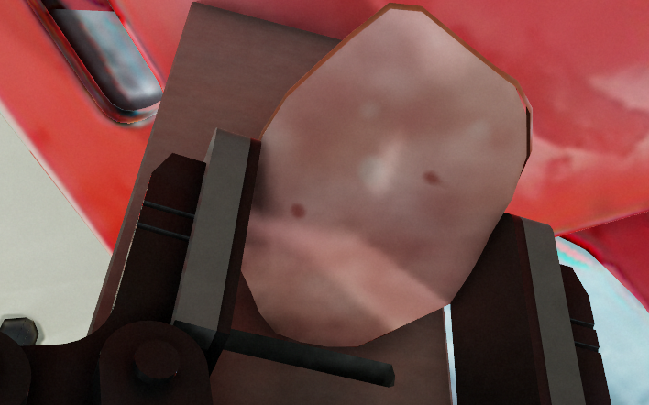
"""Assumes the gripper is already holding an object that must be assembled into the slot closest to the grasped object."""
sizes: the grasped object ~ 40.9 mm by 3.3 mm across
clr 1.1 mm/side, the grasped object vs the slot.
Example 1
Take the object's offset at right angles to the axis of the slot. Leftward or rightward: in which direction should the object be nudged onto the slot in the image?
Leftward

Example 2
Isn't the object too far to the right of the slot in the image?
Yes

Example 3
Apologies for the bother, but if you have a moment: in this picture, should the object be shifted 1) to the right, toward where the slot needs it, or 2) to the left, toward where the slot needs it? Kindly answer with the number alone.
2

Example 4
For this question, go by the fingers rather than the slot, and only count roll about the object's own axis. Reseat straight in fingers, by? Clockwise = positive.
+2°

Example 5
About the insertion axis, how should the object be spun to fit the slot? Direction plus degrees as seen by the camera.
CW 3°

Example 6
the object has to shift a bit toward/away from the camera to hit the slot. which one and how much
toward, 3.2 mm

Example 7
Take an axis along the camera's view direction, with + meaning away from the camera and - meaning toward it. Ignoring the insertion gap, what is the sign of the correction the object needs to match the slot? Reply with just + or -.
-

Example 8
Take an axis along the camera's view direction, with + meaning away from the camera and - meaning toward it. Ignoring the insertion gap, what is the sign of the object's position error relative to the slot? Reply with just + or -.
+
